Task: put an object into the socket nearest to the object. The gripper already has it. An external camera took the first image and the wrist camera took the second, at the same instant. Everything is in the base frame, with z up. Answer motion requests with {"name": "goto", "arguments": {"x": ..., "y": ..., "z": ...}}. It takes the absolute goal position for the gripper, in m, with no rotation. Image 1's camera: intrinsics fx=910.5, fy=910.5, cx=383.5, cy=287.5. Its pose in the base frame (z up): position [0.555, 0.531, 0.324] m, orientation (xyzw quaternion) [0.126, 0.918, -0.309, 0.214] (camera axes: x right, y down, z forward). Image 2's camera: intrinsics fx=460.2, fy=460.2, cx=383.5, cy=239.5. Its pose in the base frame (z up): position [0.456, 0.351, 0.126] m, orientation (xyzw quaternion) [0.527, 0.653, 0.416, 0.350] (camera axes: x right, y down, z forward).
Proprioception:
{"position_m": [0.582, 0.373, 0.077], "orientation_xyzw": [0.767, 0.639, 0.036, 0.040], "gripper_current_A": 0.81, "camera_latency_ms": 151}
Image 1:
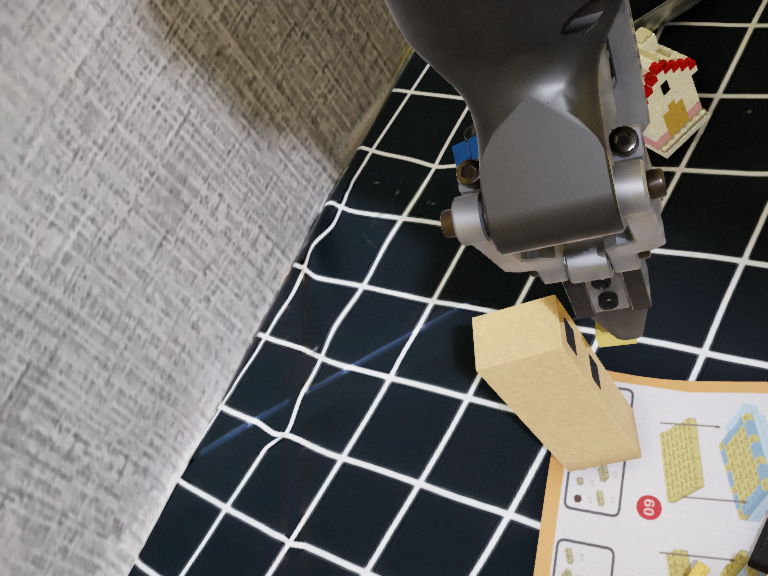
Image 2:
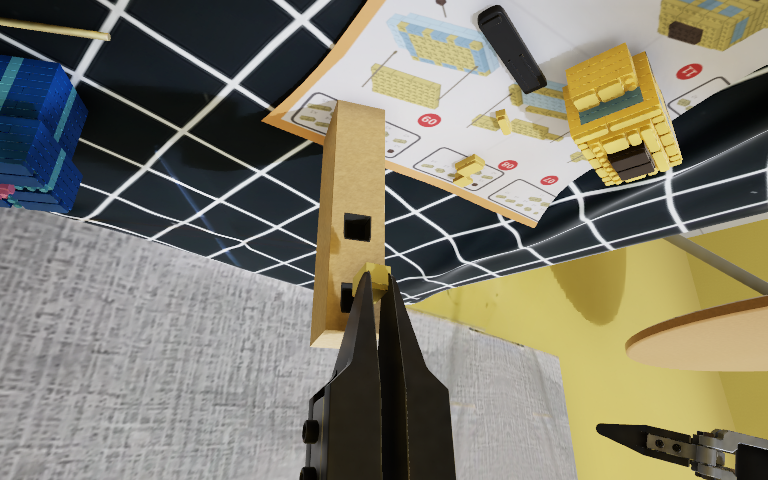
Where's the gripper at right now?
[0.582, 0.373, 0.077]
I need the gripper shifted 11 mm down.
{"name": "goto", "arguments": {"x": 0.582, "y": 0.373, "z": 0.066}}
